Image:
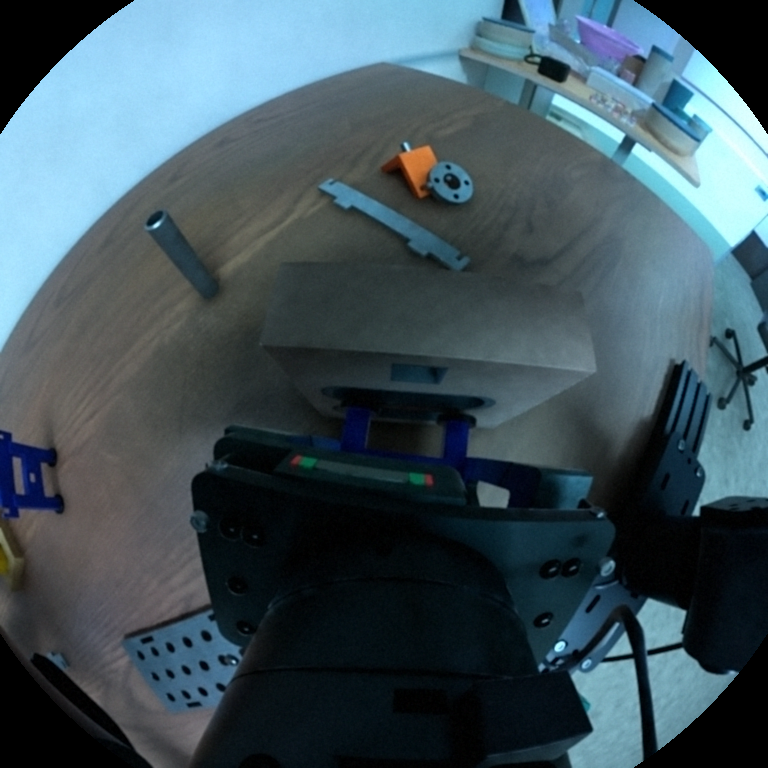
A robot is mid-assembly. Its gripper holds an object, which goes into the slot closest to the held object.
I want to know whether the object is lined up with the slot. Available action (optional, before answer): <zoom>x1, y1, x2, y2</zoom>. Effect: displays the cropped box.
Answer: <zoom>330, 330, 580, 580</zoom>
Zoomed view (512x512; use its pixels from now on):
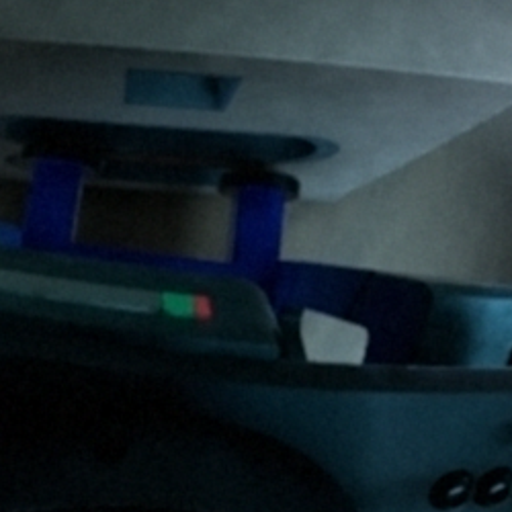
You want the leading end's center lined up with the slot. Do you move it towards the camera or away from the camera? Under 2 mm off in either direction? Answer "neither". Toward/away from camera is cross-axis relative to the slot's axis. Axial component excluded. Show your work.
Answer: Leading end at [161, 167], slot at [162, 141]
Gap along the axis ≈ 3.7 mm
Pushed straight in, it lands at [162, 153]
Its miss has a component of 11.8 px away from the camera
Scale that way ≈ 0.97 px/mm
Offset = 11.8 / 0.97 = 12.2 mm
Answer: towards
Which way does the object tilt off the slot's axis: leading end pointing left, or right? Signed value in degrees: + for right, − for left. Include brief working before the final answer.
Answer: Leading end at [161, 167]
20 mm back along its center line: [151, 243]
If it were straight, that would be at [156, 244]
The difference has a component of 4.9 px left
At about 3.95 px/mm, that's 4.9 / 3.95 = 1.2 mm
Its tail end leans asin(1.2 / 20) = 3° that way, so its leading end points right
Answer: 3
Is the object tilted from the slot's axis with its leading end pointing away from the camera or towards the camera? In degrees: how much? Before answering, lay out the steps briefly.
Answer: If it were straight, the object would be seen about 78° from end-on
It's seen about 77° from end-on
Its tail end leans 78 - 77 = 1° towards the camera, so its leading end points away from the camera
Answer: away, 1 degree
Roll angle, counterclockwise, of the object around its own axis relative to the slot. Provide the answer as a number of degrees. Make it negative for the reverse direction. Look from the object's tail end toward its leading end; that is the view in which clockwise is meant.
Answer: 0
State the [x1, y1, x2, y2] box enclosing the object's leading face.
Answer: [21, 142, 299, 188]
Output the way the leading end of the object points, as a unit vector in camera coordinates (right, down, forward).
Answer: [0.14, -0.95, 0.29]
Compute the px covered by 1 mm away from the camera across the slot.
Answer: 1.0
